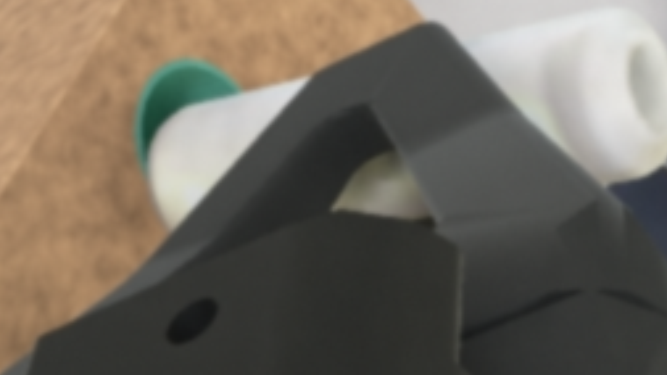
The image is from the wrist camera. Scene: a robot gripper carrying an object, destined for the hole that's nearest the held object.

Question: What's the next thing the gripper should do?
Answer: Tilt the object's rear end 4.0 degrees toward the top of the picture, pivoting on its leading end. Move the object 3 mm toward the top of the picture and 8 mm to the far side. Then slide it straight in.
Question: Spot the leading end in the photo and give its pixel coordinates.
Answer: (187, 183)
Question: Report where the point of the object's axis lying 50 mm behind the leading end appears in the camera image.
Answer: (578, 101)
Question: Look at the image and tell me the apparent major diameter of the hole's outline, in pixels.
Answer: 170 px
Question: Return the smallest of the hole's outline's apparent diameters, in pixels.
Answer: 116 px
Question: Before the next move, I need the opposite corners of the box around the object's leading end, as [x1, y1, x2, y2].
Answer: [137, 117, 233, 250]
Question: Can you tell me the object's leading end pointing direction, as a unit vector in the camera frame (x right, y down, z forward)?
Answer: [-0.85, 0.19, 0.48]
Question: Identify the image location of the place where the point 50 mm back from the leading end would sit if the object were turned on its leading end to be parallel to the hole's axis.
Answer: (570, 65)
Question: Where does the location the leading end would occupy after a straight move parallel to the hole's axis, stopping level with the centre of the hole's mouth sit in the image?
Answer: (167, 189)
